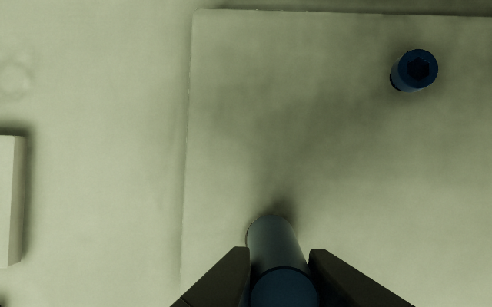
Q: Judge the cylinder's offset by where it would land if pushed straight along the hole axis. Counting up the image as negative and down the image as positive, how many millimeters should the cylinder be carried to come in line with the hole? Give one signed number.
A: +2.0 mm

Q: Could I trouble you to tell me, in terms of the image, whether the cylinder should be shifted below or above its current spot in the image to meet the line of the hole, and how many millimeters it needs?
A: Below, 2.0 mm

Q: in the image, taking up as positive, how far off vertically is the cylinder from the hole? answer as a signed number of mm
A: +2.0 mm

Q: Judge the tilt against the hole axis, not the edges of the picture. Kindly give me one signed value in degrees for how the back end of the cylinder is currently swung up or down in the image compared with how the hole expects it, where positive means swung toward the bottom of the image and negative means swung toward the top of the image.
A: +6°

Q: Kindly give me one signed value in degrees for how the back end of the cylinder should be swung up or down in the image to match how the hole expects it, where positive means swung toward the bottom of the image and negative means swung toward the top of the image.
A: -6°

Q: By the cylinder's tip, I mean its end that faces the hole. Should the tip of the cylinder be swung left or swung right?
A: It should be swung right.

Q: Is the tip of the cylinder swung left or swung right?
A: It's swung left.

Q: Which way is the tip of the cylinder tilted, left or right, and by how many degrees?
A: Left, 2 degrees
